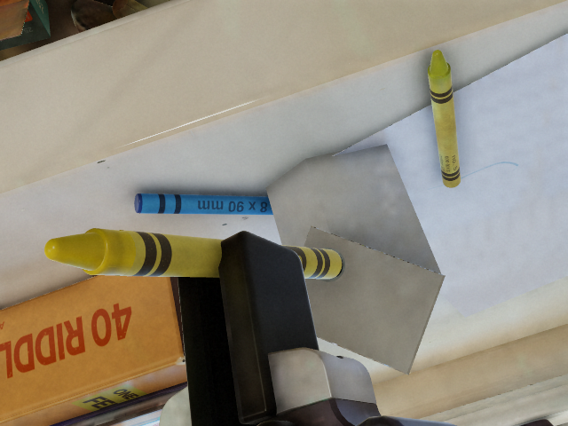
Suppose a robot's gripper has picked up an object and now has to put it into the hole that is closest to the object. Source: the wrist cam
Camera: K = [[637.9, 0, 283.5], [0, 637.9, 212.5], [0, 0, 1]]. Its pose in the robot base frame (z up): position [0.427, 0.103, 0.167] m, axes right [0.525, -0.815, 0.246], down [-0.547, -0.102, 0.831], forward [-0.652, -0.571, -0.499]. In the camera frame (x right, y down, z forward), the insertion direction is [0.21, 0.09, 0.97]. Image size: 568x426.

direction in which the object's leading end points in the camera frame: [0.55, 0.09, 0.83]
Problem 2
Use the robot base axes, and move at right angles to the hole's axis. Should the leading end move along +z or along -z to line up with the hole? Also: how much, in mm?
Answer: 1.3 mm -z
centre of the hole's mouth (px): (328, 264)
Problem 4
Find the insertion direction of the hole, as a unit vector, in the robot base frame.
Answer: [-0.57, -0.74, -0.36]
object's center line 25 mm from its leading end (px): (279, 261)
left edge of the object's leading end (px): (317, 264)
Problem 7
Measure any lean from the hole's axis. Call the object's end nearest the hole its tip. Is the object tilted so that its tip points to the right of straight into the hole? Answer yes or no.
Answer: yes
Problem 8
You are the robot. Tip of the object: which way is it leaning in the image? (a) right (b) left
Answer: a
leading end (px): (329, 264)
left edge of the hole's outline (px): (313, 264)
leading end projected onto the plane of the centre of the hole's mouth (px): (340, 264)
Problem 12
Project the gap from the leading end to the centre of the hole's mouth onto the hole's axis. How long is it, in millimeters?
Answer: Unclear when looking along the axis: roughly 12 to 33 mm. A look from the side would help.
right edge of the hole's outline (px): (343, 264)
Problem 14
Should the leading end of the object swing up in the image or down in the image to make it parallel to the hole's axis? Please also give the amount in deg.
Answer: 1 deg up
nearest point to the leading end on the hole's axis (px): (316, 264)
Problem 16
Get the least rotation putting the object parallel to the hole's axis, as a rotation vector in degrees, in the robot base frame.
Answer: [11, 0, -18]
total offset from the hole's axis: 3.8 mm
